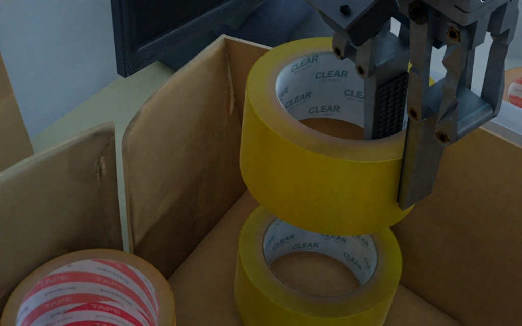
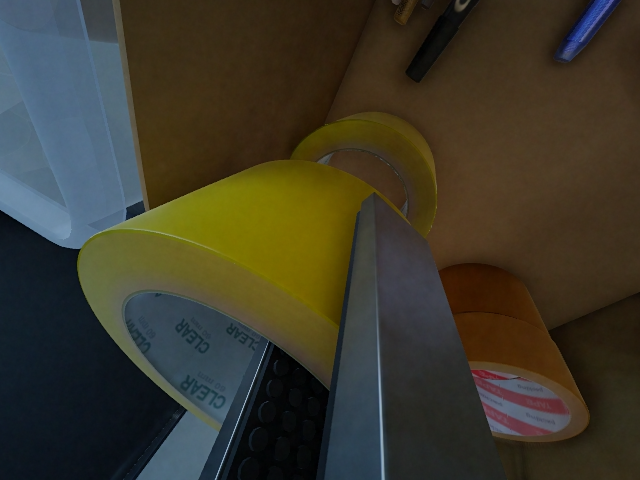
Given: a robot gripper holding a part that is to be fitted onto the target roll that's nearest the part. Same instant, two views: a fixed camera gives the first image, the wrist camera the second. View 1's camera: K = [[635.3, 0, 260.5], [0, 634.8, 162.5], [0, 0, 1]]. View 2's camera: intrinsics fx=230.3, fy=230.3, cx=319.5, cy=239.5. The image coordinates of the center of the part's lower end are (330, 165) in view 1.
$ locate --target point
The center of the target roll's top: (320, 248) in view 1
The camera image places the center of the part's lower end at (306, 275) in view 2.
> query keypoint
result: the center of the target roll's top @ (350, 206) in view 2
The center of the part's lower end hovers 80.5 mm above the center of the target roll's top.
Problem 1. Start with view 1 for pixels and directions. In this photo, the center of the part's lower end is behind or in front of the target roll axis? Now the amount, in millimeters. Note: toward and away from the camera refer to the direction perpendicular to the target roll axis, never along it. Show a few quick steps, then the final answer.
View 1: leading end at (330, 165), target roll at (320, 248)
View 2: leading end at (306, 275), target roll at (350, 206)
Let g be the gap along the axis, d the offset away from view 1's camera, and s the offset to the right in view 1
s ≈ -5.1 mm
In view 1 it looks 53.8 mm out along the axis: 0.65 g + 0.76 d + 0.01 s = 53.8
In view 2 it looks 0.9 mm across the axis (right is positive): -0.88 d - 0.48 s = 0.9
Solving: g = 80.8 mm, d = 1.8 mm
Final answer: 1.8 mm behind
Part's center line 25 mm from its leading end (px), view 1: (336, 137)
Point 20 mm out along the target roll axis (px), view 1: (324, 230)
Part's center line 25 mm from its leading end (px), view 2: (284, 311)
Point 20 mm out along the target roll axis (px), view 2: (342, 217)
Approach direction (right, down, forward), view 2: [0.37, -0.51, 0.78]
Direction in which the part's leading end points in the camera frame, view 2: [0.35, -0.50, 0.79]
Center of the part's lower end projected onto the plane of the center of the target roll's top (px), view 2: (348, 212)
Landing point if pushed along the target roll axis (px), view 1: (313, 245)
